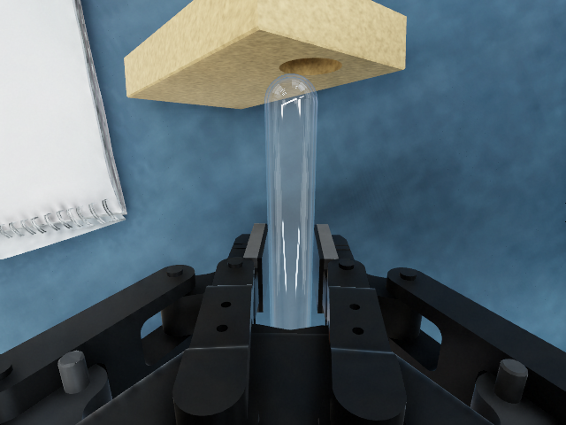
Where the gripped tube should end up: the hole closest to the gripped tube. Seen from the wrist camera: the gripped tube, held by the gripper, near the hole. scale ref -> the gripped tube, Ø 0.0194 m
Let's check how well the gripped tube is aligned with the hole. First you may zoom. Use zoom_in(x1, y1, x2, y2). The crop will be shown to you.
zoom_in(150, 0, 440, 290)
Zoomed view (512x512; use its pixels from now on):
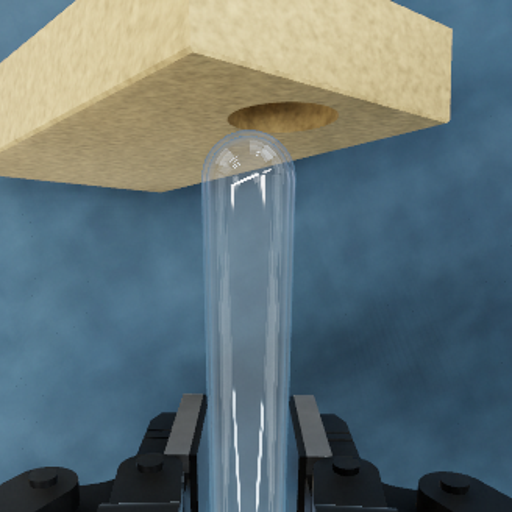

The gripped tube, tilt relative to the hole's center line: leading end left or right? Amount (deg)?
Right, 1.4 deg

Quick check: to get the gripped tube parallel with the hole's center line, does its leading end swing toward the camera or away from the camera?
Away

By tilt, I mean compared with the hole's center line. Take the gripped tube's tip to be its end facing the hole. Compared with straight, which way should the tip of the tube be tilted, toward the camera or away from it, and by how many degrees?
Away from the camera, 16.1°
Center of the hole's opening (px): (282, 118)
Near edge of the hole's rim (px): (284, 102)
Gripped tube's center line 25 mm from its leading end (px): (248, 254)
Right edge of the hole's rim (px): (338, 116)
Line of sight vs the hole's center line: 75.4 deg
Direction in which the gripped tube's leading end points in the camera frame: [-0.01, -0.92, -0.40]

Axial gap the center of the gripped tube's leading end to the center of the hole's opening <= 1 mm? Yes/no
Yes
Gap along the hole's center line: 0.0009 m
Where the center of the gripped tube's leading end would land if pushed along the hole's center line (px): (248, 124)
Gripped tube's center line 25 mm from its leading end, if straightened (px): (250, 257)
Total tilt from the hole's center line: 16.1 deg
